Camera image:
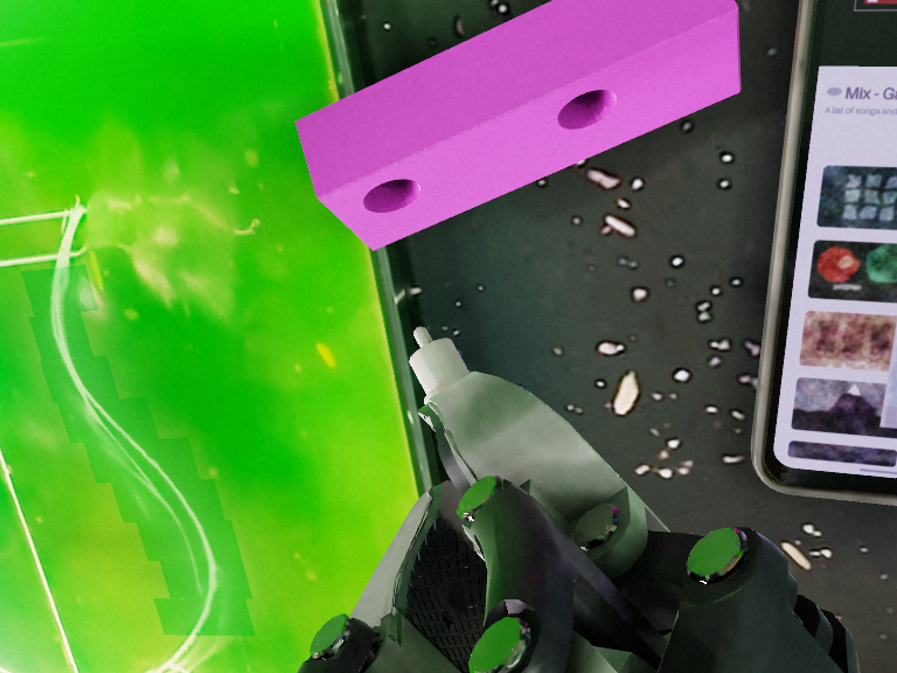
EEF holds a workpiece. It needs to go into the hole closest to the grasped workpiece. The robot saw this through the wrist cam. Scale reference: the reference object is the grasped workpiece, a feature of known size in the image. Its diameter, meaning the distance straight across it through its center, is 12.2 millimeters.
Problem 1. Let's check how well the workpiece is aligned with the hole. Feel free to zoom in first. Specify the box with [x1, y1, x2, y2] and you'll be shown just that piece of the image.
[230, 100, 600, 470]
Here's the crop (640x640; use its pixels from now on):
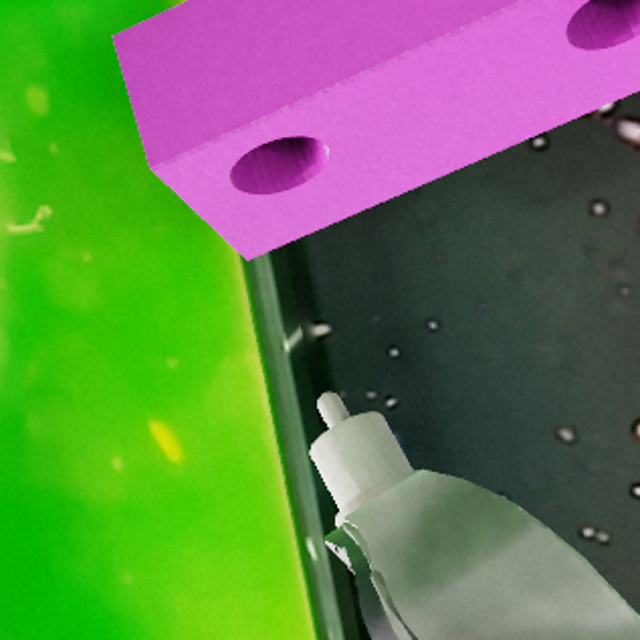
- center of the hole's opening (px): [279, 166]
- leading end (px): [324, 393]
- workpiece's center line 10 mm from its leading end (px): [361, 462]
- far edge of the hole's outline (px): [287, 190]
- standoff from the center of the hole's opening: 32 mm
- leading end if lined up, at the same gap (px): [350, 387]
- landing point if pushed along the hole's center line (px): [254, 171]

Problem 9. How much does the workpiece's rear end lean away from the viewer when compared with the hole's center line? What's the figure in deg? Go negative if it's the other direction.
0

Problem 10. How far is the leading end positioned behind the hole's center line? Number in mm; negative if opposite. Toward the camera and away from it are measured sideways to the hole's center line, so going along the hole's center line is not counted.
-1
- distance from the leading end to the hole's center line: 3 mm
